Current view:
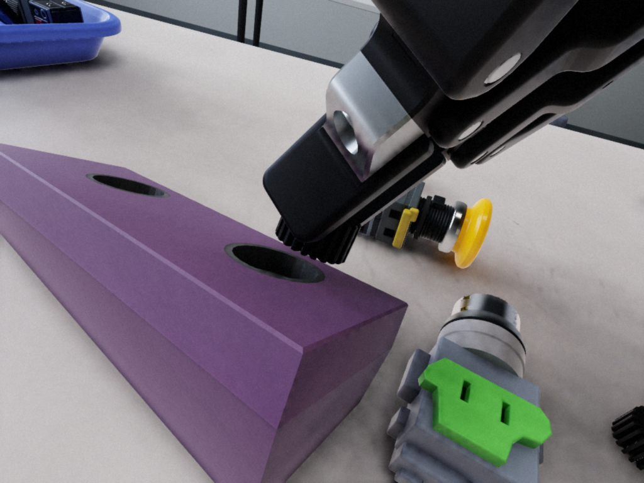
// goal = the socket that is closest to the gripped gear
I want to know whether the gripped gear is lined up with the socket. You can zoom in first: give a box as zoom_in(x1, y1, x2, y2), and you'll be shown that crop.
zoom_in(190, 130, 450, 390)
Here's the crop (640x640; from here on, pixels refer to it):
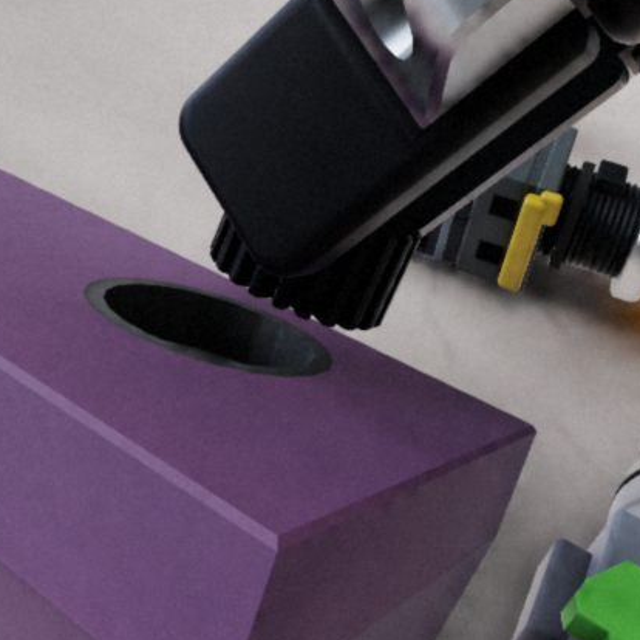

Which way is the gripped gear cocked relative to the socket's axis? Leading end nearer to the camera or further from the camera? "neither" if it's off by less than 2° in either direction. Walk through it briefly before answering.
If it were straight, the gripped gear would be seen about 79° from end-on
It's seen about 74° from end-on
Its back end leans 79 - 74 = 5° nearer to the camera, so its leading end points further from the camera
Answer: further

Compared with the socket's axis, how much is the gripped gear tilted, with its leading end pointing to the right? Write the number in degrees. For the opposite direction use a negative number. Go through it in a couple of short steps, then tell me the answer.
Leading end at (295, 286)
10 mm back along its center line: (329, 208)
If it were straight, that would be at (322, 205)
The difference has a component of 7.3 px to the right
At about 8.75 px/mm, that's 7.3 / 8.75 = 0.8 mm
Its back end leans asin(0.8 / 10) = 5° that way, so its leading end points to the left
Answer: -5
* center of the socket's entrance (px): (211, 323)
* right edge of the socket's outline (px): (314, 355)
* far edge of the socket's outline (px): (223, 299)
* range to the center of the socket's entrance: 10.0 cm
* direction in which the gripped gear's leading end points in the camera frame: [-0.39, 0.89, 0.25]
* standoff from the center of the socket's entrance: 6.4 mm
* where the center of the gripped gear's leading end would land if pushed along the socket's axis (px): (279, 337)
